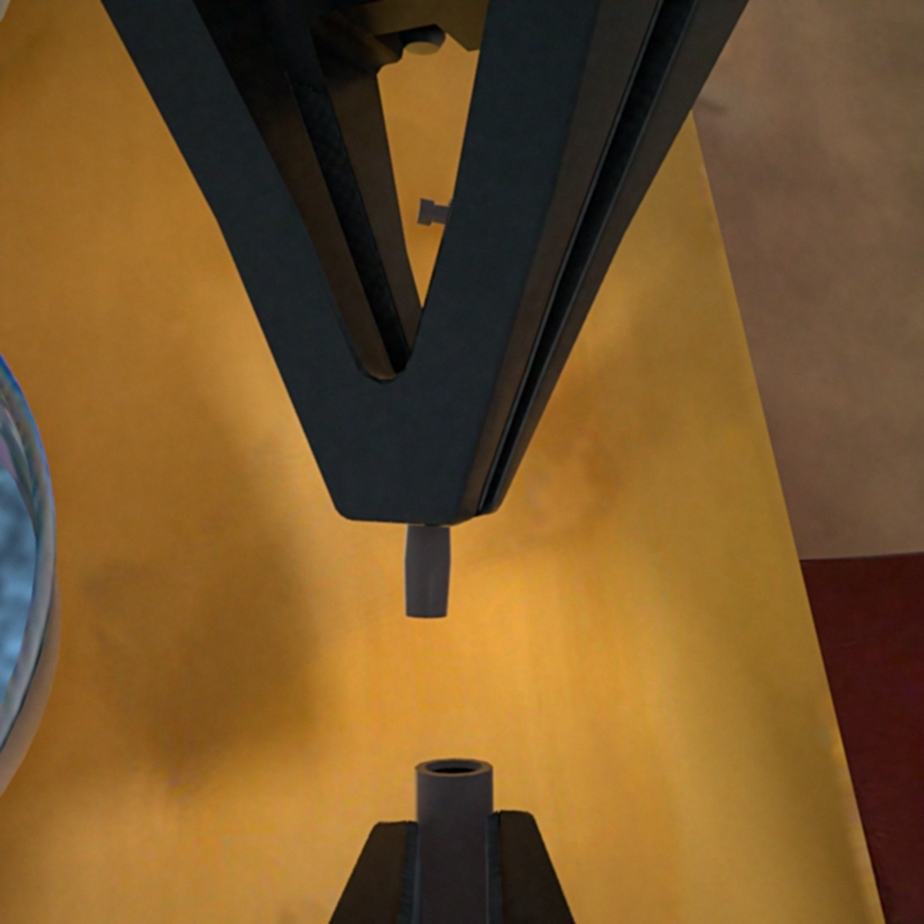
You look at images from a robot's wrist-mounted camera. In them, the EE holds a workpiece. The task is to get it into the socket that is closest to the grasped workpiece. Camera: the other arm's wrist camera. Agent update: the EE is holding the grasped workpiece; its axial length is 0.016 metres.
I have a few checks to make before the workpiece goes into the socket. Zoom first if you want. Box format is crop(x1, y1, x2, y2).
crop(260, 520, 620, 880)
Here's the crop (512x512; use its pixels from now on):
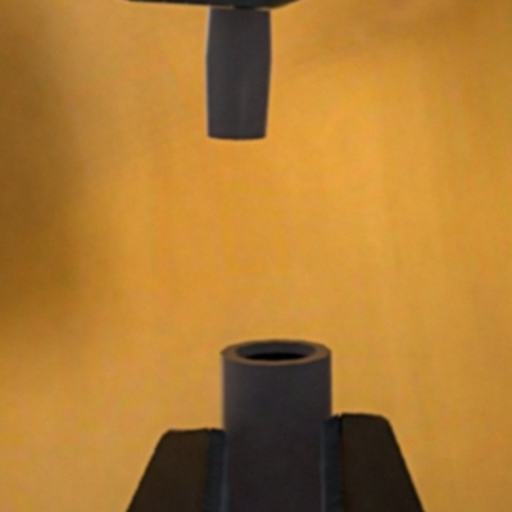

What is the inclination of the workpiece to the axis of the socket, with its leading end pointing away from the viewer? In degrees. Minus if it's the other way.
5

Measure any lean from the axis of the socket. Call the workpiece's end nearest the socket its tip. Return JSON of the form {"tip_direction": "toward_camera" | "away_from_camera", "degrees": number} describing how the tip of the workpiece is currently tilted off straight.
{"tip_direction": "away_from_camera", "degrees": 5}

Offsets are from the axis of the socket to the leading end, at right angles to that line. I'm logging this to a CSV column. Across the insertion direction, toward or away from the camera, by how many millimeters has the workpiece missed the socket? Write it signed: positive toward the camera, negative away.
1.5

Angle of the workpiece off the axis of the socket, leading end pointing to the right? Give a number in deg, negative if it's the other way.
-1
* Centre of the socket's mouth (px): (275, 352)
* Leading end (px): (236, 136)
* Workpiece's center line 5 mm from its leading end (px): (238, 70)
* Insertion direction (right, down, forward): [0.00, 0.99, -0.10]
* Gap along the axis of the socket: 16.4 mm
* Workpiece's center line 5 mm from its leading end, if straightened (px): (237, 70)
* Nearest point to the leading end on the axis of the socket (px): (276, 135)
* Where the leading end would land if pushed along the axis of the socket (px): (235, 356)
